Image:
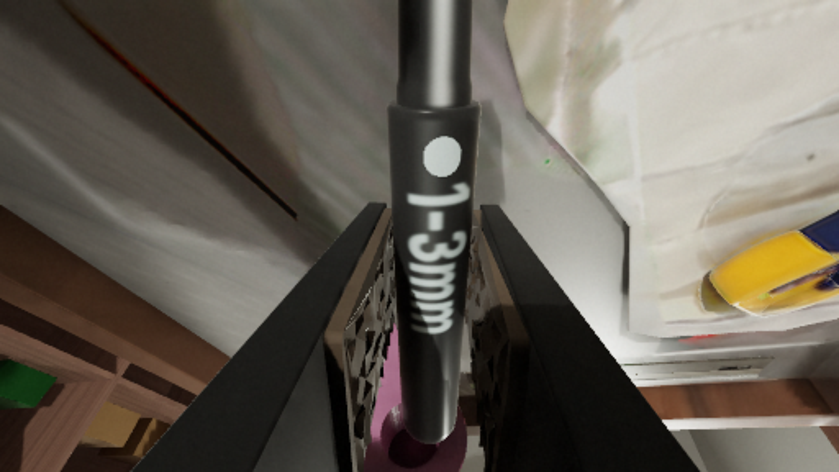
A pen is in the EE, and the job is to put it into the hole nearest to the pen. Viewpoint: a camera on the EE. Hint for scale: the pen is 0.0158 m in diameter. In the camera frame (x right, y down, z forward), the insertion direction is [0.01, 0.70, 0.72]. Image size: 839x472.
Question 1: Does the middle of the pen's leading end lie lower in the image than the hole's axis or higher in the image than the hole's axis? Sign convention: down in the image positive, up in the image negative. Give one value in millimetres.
-0.3

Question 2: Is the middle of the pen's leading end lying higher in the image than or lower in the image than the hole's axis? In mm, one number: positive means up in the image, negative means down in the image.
0.3

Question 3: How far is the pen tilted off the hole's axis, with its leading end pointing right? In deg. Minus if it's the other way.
0

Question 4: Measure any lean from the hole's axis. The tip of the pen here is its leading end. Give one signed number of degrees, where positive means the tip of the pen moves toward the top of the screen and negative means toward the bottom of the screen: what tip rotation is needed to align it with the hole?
16

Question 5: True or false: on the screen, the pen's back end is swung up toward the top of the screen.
True

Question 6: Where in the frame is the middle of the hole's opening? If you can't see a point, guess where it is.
(410, 432)

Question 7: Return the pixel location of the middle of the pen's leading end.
(429, 419)

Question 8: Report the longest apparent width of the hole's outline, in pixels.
67 px

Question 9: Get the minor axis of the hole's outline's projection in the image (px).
60 px

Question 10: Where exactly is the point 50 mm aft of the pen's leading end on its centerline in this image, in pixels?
(431, 284)

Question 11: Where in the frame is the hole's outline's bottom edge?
(409, 468)

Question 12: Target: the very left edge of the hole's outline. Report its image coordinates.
(380, 432)

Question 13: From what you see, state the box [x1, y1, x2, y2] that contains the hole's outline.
[380, 400, 440, 468]

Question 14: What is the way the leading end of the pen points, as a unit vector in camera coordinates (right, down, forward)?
[0.00, 0.87, 0.50]

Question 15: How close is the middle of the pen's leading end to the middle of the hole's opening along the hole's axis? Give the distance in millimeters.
Hard to tell from nearly end-on: probably 7 to 21 mm. A side view would help.

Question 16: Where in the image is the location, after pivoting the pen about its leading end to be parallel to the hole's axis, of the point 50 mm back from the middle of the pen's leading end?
(430, 338)

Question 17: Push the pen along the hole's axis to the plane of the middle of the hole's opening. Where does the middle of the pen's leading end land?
(428, 431)
